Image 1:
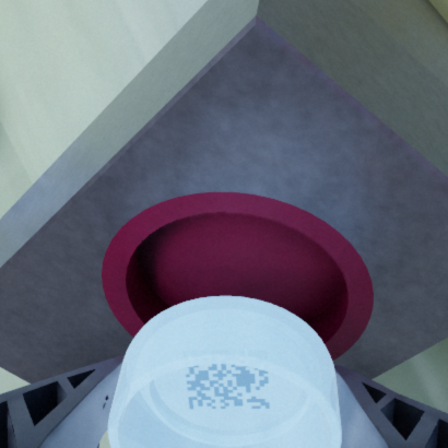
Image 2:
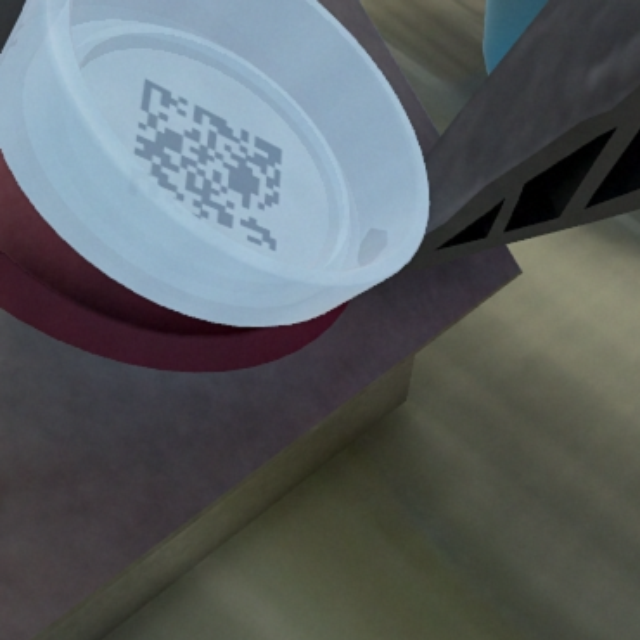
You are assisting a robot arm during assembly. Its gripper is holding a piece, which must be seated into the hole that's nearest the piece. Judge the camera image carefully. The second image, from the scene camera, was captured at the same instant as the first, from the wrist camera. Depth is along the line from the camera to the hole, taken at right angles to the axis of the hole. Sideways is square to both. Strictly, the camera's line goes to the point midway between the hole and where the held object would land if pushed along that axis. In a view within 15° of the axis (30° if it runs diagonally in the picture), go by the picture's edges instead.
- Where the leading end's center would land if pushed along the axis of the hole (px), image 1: (237, 315)
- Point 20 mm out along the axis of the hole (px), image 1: (218, 404)
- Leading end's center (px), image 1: (229, 372)
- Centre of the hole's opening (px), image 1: (235, 296)
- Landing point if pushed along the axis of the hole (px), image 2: (167, 213)
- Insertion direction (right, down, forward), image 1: [0.10, -0.58, 0.81]
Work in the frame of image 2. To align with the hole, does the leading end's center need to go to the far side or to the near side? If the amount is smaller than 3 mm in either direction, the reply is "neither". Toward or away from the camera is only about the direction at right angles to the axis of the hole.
Far side
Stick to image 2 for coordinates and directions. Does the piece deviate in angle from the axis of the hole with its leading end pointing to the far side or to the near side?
Near side
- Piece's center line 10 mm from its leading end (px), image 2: (265, 126)
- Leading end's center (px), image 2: (209, 174)
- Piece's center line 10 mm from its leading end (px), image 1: (225, 426)
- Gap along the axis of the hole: 11.0 mm
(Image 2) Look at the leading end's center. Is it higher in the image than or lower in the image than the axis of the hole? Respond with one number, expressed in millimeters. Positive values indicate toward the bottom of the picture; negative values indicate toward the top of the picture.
2.1
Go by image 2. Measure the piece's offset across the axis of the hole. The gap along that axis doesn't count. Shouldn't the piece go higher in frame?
Yes
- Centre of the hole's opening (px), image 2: (174, 173)
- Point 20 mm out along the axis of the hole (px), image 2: (256, 91)
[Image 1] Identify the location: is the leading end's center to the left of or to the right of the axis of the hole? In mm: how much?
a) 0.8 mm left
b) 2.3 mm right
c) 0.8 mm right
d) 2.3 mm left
c
